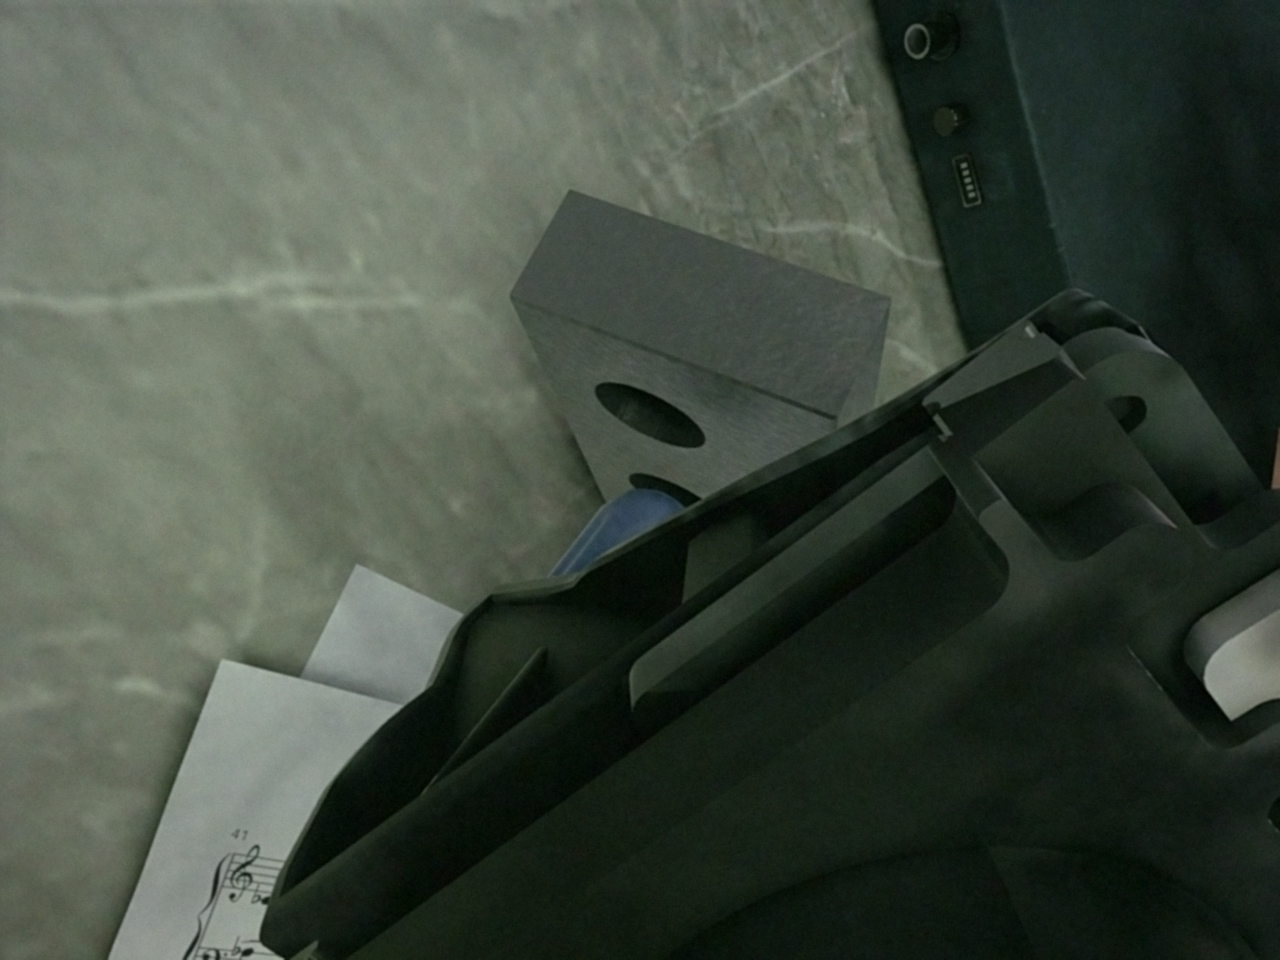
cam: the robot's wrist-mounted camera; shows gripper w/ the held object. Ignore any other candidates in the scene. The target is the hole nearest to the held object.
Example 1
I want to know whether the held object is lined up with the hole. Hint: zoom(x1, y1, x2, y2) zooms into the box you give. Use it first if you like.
zoom(520, 280, 950, 710)
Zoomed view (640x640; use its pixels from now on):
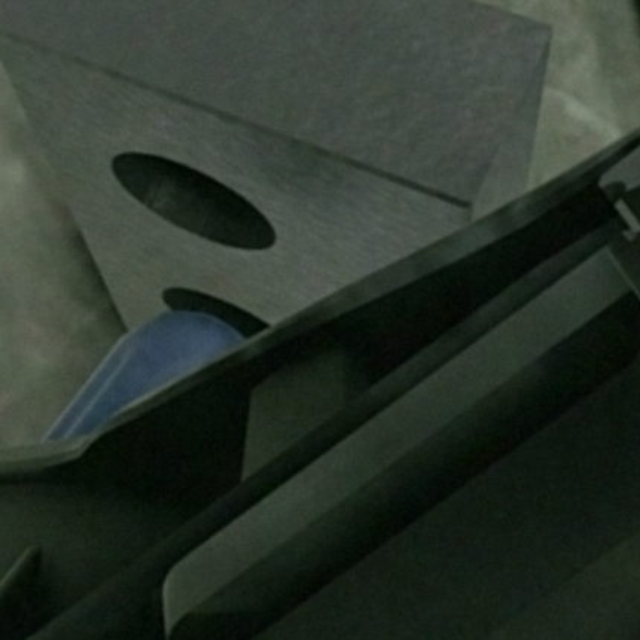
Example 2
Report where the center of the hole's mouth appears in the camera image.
(192, 202)
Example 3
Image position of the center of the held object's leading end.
(227, 340)
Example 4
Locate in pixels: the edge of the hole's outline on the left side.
(111, 162)
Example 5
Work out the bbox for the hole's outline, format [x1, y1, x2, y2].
[111, 152, 276, 250]
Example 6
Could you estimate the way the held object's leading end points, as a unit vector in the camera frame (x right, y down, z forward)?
[0.58, -0.76, 0.30]
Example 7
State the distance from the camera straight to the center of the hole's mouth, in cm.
20.0 cm
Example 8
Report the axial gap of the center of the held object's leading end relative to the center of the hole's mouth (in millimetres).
13.8
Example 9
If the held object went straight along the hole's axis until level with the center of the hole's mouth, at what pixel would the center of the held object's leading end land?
(275, 243)
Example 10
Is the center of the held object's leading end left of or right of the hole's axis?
Right
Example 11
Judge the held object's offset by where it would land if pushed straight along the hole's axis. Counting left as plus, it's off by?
-11.3 mm
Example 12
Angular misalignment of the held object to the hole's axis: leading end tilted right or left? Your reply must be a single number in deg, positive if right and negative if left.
10.3
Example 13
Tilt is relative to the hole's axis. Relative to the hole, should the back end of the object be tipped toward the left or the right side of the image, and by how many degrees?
Toward the right side, 10.3 degrees
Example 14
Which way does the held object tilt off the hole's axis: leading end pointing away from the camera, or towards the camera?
Away
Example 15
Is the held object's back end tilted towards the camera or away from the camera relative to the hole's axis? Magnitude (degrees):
2.2 deg towards
